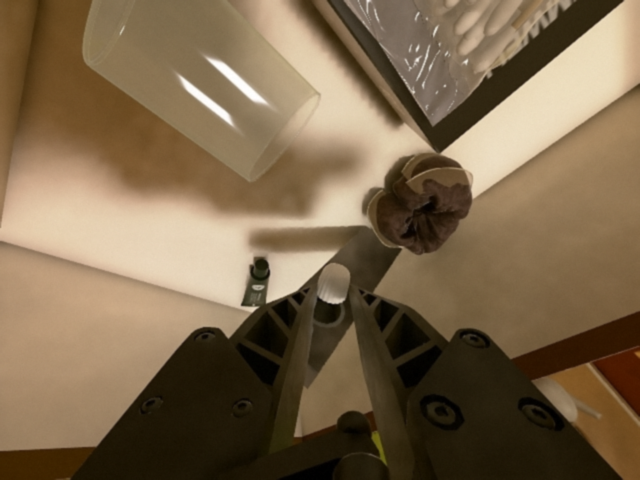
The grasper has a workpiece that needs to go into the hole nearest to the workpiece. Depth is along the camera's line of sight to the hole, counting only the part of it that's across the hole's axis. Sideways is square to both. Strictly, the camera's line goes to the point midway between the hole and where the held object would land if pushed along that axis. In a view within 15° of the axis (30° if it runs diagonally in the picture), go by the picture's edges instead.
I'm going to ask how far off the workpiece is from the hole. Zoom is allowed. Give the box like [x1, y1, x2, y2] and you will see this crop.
[260, 250, 360, 350]
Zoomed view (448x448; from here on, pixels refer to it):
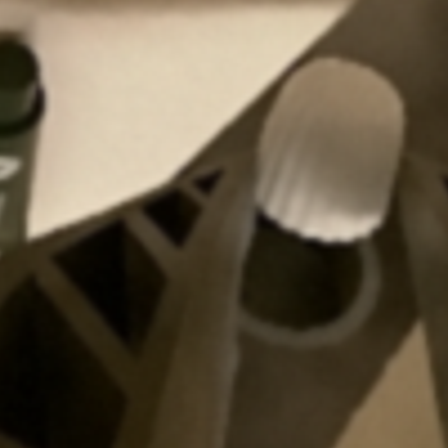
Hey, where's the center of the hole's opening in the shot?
x=287, y=256
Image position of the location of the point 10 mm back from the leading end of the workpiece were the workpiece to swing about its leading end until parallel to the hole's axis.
x=346, y=134
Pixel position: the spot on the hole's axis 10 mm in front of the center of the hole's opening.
x=313, y=207
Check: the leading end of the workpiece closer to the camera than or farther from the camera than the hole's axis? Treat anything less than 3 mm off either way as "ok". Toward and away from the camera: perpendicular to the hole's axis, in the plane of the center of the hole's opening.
ok
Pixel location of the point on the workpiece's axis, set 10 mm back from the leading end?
x=339, y=117
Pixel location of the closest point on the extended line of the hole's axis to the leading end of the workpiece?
x=320, y=194
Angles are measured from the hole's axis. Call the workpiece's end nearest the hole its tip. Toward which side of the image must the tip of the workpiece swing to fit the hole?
Left
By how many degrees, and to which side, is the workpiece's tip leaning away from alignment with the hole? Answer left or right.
8.3 degrees, right
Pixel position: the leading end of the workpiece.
x=317, y=190
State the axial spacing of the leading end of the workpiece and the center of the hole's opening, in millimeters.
12.6
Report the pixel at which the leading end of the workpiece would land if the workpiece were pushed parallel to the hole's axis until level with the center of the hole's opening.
x=285, y=252
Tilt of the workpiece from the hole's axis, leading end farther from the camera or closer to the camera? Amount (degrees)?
10.6° closer
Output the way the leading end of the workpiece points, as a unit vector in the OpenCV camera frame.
[-0.21, 0.86, 0.47]
